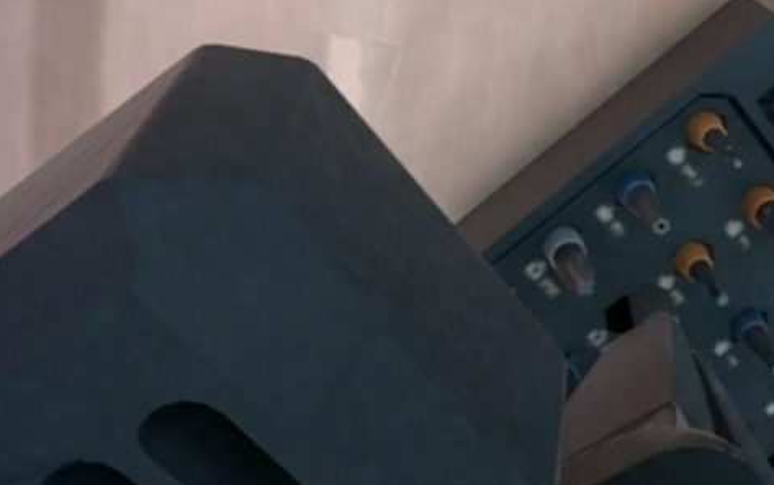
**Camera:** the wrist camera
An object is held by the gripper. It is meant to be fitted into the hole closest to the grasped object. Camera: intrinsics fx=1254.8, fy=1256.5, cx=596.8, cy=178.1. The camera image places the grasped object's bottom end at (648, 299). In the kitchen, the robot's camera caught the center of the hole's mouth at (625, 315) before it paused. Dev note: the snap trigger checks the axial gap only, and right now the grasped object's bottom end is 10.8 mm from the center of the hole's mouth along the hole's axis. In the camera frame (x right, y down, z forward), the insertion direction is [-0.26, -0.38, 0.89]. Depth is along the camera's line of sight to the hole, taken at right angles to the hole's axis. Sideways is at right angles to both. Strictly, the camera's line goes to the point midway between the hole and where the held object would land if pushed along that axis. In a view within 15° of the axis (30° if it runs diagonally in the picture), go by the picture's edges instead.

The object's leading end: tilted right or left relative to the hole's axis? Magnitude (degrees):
right, 7°

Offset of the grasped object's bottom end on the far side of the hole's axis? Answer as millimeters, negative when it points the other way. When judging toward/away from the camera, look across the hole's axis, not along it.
-7.4

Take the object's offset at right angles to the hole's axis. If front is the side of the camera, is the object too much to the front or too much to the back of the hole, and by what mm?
Too much to the front, 7.4 mm.

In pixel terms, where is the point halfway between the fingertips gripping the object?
(647, 356)

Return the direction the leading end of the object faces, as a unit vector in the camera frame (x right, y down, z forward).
[-0.15, -0.42, 0.89]

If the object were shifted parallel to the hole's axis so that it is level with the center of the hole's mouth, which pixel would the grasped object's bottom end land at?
(629, 270)
